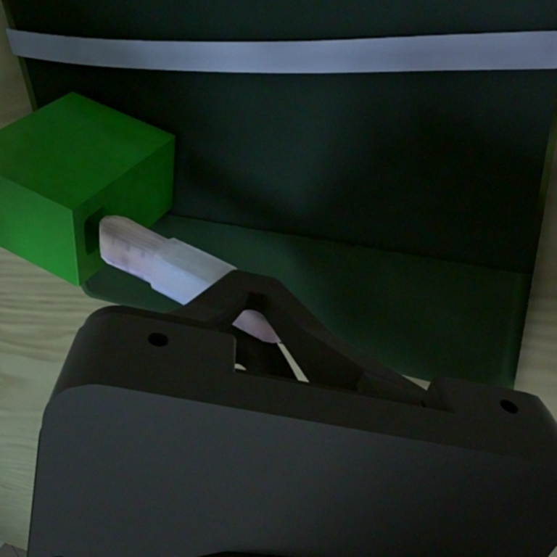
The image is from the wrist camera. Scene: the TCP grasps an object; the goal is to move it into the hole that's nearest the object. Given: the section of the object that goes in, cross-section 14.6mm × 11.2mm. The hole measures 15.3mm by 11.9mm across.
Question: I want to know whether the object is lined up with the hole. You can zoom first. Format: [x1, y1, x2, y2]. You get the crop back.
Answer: [0, 100, 220, 320]
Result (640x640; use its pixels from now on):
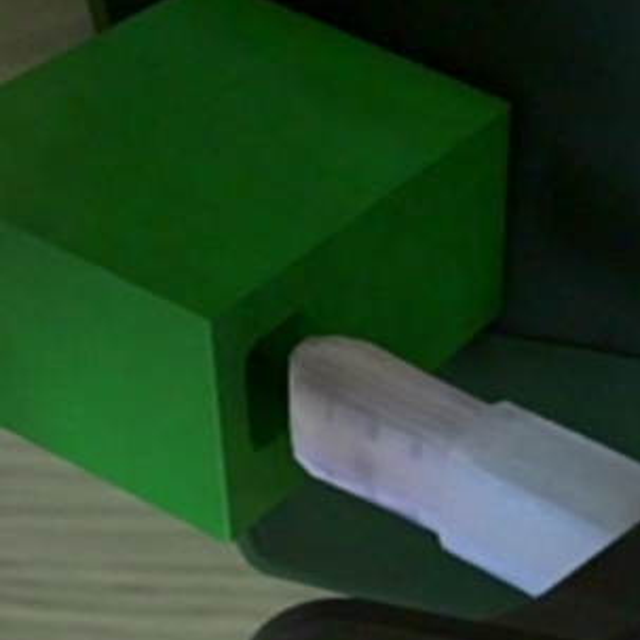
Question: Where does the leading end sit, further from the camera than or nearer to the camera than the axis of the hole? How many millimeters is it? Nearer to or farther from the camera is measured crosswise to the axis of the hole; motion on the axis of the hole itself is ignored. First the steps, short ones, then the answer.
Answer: Leading end at (301, 390), hole at (283, 378)
Gap along the axis ≈ 6.5 mm
Pushed straight in, it lands at (251, 365)
Its miss has a component of 34.5 px nearer to the camera
Scale that way ≈ 4.96 px/mm
Offset = 34.5 / 4.96 = 7.0 mm
Final answer: nearer, 7.0 mm
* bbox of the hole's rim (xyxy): [242, 297, 320, 459]
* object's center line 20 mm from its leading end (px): (463, 469)
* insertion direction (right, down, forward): [-0.88, -0.41, 0.23]
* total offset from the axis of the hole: 7.0 mm
